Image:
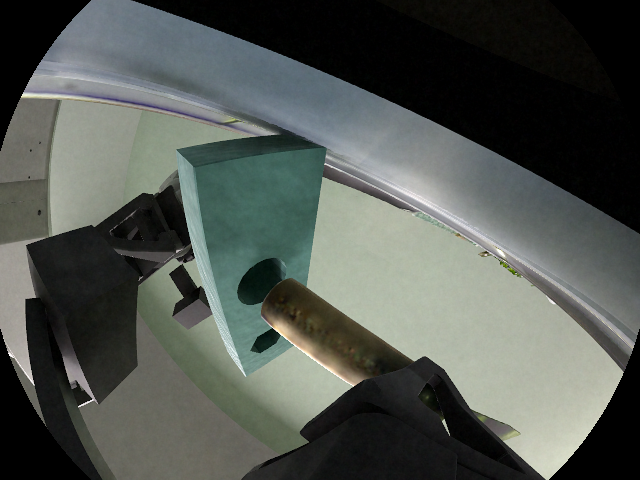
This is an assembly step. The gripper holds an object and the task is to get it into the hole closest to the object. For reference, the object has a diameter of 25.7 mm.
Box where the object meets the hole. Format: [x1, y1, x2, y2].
[150, 210, 410, 470]
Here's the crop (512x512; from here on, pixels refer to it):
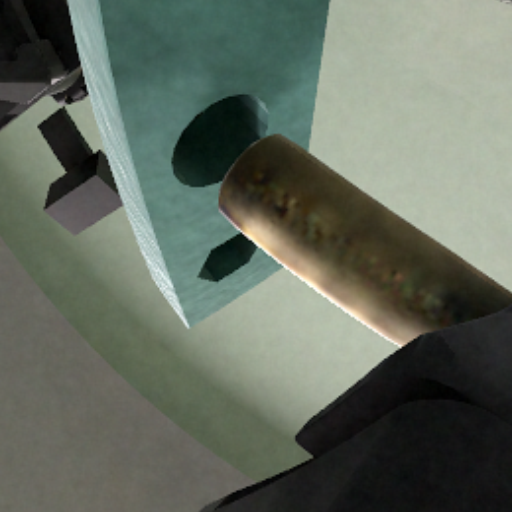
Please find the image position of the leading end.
(246, 169)
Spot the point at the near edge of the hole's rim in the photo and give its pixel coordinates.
(197, 114)
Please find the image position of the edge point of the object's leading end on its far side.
(254, 179)
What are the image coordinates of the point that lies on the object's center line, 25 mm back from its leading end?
(325, 230)
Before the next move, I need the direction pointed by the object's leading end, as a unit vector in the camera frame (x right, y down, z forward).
[-0.80, -0.52, 0.29]
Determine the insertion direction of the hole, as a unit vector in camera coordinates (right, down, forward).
[-0.69, -0.50, 0.53]
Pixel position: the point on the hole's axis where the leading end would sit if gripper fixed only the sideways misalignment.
(250, 173)
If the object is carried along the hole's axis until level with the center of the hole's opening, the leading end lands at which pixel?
(217, 138)
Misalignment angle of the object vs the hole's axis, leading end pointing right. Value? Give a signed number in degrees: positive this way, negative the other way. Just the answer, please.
-8
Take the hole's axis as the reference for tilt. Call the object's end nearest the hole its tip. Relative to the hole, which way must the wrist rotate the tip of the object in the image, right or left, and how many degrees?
Right, 8 degrees
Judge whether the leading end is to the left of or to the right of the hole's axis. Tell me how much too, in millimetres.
0.1 mm left
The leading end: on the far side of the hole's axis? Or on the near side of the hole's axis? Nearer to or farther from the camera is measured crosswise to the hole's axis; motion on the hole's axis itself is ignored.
near side
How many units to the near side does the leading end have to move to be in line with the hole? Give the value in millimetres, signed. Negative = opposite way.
-3.1
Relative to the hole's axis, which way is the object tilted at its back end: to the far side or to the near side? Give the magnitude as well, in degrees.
13° to the far side
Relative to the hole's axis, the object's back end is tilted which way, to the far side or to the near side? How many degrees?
13° to the far side
